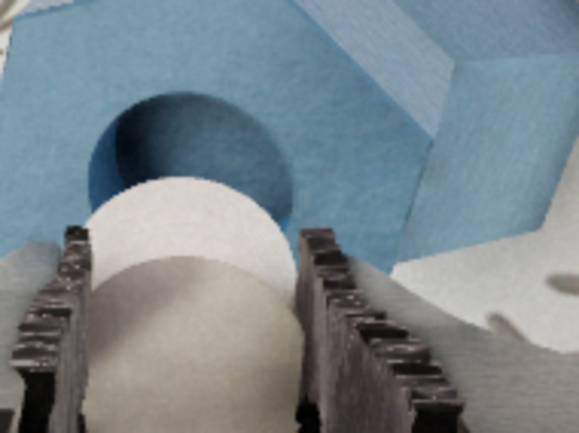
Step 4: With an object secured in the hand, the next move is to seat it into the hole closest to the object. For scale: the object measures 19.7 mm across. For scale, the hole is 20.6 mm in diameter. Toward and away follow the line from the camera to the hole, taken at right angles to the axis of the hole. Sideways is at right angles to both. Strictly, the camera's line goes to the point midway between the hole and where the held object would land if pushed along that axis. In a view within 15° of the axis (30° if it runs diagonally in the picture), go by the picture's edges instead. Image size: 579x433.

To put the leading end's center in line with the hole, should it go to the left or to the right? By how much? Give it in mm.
left, 3.5 mm
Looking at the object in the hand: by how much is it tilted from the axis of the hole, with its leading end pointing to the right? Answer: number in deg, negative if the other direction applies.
-9
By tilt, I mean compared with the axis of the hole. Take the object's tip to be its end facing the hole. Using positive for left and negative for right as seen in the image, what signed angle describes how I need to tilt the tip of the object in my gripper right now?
-9°
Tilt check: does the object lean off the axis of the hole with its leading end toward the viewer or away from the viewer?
away
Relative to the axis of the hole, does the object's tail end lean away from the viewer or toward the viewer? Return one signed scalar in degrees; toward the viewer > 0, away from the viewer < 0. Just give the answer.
8
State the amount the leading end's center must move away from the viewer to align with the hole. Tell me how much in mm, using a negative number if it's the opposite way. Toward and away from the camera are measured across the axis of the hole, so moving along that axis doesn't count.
3.8
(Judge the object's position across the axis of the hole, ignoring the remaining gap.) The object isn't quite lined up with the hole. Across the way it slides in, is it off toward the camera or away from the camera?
toward
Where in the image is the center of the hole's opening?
(188, 191)
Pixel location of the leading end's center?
(180, 287)
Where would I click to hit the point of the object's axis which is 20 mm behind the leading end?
(182, 375)
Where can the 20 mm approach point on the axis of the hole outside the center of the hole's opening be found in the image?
(146, 267)
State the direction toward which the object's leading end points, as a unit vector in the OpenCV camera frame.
[0.09, -0.30, 0.95]
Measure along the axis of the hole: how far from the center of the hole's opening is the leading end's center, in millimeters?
28.3 mm
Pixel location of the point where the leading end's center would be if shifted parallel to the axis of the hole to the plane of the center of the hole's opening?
(236, 177)
